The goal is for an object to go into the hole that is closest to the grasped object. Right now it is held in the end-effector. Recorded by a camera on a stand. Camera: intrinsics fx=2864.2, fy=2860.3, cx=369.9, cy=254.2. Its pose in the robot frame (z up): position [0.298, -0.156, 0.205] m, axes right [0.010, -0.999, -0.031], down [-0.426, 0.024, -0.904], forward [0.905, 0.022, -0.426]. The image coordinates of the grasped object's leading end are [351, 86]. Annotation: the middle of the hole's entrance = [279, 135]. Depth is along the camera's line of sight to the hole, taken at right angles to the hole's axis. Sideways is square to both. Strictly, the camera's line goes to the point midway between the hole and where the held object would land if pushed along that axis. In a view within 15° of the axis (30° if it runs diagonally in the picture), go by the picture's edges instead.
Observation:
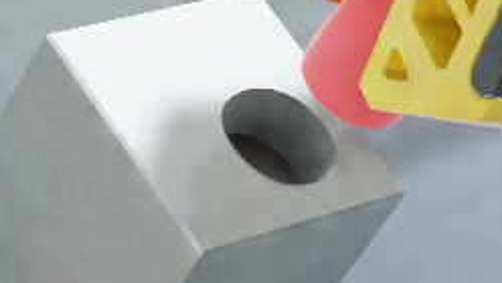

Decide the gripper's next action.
Shift the object 4.5 mm left and 4.6 mm towards the camera. Then guide it straight in.
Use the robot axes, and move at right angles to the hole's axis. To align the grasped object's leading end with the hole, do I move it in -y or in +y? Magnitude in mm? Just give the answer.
+y, 5.2 mm
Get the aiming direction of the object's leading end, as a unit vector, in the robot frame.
[0.32, 0.48, -0.82]
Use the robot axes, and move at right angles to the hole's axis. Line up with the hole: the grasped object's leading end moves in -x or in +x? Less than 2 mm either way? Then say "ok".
-x
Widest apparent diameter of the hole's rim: 127 px
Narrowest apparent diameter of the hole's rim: 82 px
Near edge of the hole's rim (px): [255, 170]
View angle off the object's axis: 51.9 degrees
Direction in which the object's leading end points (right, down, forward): [-0.45, 0.61, 0.65]
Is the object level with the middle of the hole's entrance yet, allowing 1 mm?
No
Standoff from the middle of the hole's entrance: 10.9 mm
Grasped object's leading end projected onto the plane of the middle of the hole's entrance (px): [317, 136]
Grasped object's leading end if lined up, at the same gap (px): [313, 85]
